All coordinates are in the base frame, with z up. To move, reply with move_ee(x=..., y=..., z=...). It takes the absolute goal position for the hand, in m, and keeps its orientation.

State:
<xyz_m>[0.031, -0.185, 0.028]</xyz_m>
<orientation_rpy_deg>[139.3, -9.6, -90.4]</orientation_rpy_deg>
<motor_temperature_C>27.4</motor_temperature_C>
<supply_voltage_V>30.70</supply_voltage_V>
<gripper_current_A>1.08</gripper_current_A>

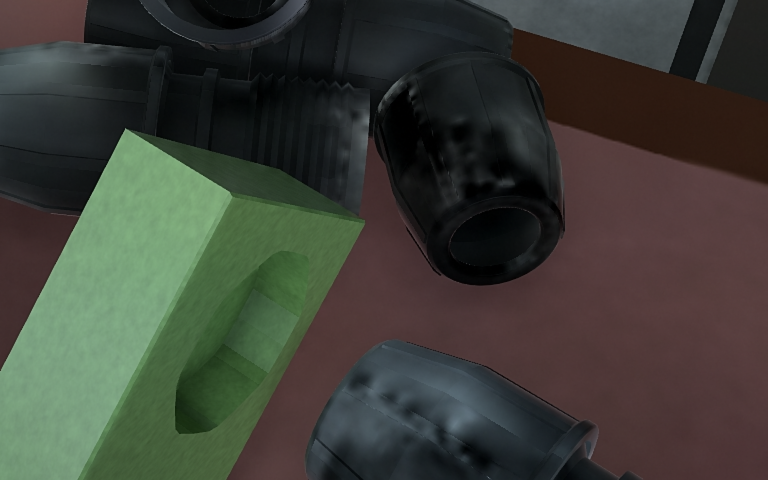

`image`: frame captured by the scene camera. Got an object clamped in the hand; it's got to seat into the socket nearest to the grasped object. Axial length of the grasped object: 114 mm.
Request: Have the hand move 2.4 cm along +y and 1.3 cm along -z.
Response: move_ee(x=0.031, y=-0.161, z=0.015)
